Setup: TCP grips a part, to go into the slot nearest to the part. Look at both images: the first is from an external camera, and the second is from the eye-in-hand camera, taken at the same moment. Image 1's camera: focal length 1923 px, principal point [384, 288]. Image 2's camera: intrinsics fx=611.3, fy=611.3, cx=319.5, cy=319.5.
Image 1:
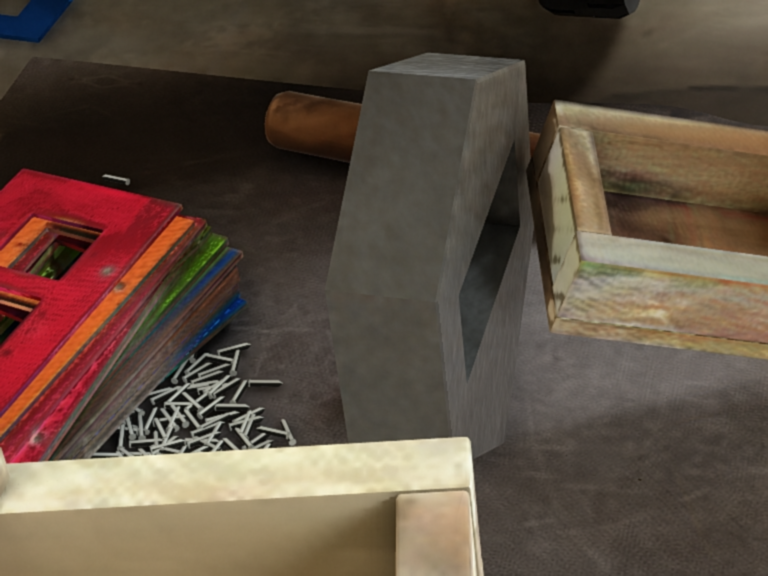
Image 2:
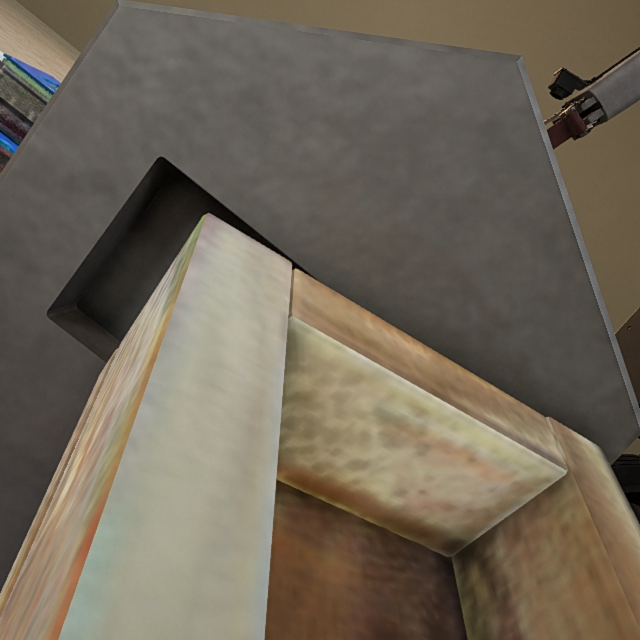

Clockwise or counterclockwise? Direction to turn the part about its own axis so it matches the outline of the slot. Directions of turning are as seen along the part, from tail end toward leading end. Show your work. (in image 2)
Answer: Across its leading end, its midline runs from [147, 298] to [529, 499]
Matched to the slot, that would run from [153, 290] to [521, 504]
So it's rolled about 3° counterclockwise
So: clockwise
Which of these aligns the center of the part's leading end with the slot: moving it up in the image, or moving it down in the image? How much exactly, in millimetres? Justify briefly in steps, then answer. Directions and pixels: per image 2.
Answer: Leading end at [362, 412], slot at [269, 369]
Gap along the axis ≈ 18.6 mm
Pushed straight in, it lands at [361, 384]
Its miss has a component of 14.1 px down in the image
Scale that way ≈ 4.72 px/mm
Offset = 14.1 / 4.72 = 3.0 mm
So: up, 3.0 mm
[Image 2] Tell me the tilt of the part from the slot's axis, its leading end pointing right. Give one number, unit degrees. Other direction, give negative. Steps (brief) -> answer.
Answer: Leading end at [362, 412]
30 mm back along its center line: [375, 566]
If it were straight, that would be at [365, 483]
The difference has a component of 11.8 px right
At about 7.63 px/mm, that's 11.8 / 7.63 = 1.5 mm
Its tail end leans asin(1.5 / 30) = 3° that way, so its leading end points left
So: -3
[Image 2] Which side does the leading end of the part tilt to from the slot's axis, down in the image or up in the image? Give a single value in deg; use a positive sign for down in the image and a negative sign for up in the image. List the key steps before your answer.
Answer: Leading end at [362, 412]
30 mm back along its center line: [375, 566]
If it were straight, that would be at [365, 483]
The difference has a component of 94.5 px down in the image
At about 7.11 px/mm, that's 94.5 / 7.11 = 13.3 mm
Its tail end leans asin(13.3 / 30) = 26° that way, so its leading end points up in the image
So: -26
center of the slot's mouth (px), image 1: [491, 258]
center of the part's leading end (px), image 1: [551, 213]
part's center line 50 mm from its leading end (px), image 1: [683, 231]
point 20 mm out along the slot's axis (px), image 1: [546, 264]
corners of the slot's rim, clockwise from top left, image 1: [514, 138], [520, 225], [466, 384], [458, 295]
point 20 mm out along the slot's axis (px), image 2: [253, 396]
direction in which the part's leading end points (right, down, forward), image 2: [0.00, -0.58, 0.82]
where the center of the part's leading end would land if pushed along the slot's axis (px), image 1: [500, 208]
